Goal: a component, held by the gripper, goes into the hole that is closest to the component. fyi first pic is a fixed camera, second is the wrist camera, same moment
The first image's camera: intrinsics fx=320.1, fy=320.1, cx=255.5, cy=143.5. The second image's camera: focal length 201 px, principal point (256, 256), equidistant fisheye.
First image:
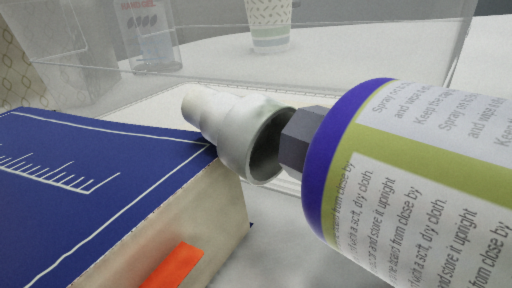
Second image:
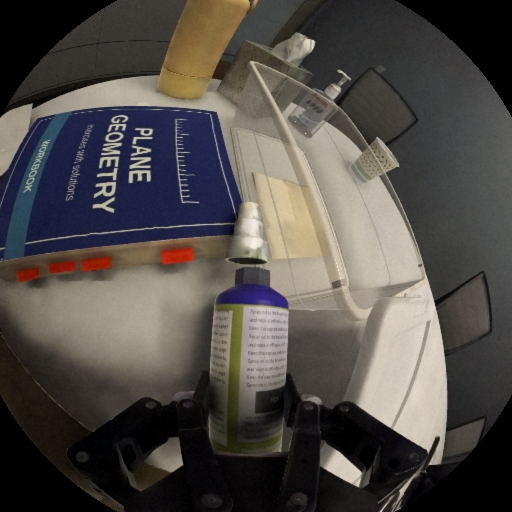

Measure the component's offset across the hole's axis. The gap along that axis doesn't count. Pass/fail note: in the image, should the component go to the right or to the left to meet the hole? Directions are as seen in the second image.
To the left

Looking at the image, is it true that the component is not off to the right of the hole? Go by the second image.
No

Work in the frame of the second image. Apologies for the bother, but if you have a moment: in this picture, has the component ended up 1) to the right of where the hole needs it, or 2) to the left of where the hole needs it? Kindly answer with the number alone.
1

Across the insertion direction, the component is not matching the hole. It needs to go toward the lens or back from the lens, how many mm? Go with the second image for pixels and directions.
Back from the lens, 2.8 mm.

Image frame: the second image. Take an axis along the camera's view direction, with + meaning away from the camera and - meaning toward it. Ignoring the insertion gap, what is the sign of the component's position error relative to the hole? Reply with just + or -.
-

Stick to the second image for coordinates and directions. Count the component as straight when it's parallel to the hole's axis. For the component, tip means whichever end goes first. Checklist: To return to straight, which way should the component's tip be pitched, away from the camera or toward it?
The tip should be pitched 10° toward the camera.

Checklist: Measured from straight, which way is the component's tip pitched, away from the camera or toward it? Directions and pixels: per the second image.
The tip is pitched 10° away from the camera.

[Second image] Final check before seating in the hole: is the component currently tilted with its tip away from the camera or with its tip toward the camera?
It is tilted with its tip 10° away from the camera.
